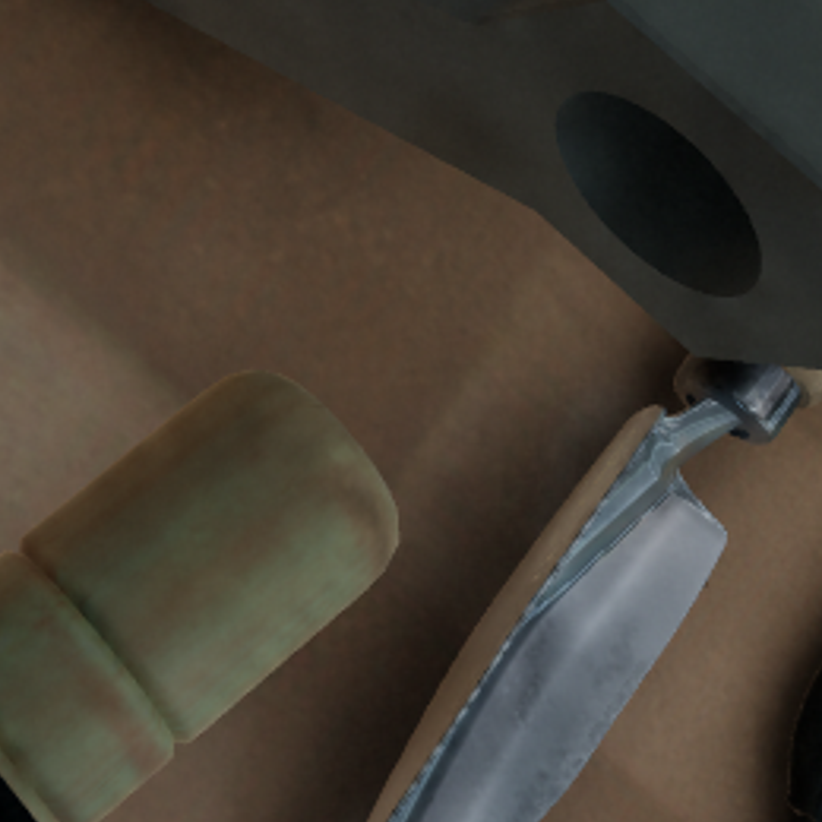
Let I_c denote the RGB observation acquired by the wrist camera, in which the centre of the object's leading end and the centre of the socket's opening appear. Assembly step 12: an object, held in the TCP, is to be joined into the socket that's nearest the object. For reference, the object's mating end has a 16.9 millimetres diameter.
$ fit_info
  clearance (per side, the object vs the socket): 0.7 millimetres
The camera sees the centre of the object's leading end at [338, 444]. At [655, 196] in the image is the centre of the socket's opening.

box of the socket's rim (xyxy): [555, 90, 761, 296]
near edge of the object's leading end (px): [359, 423]
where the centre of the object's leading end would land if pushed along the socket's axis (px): [612, 182]
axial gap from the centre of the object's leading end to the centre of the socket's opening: 28 mm
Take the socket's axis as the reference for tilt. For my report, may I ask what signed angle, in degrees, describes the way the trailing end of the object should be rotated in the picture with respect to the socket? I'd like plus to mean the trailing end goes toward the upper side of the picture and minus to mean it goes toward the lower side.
-4°
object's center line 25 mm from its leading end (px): [44, 690]
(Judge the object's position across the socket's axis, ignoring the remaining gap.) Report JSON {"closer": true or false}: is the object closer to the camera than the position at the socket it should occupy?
{"closer": false}
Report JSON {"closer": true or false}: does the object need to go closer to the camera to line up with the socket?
{"closer": true}
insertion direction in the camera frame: [0.70, -0.66, 0.28]
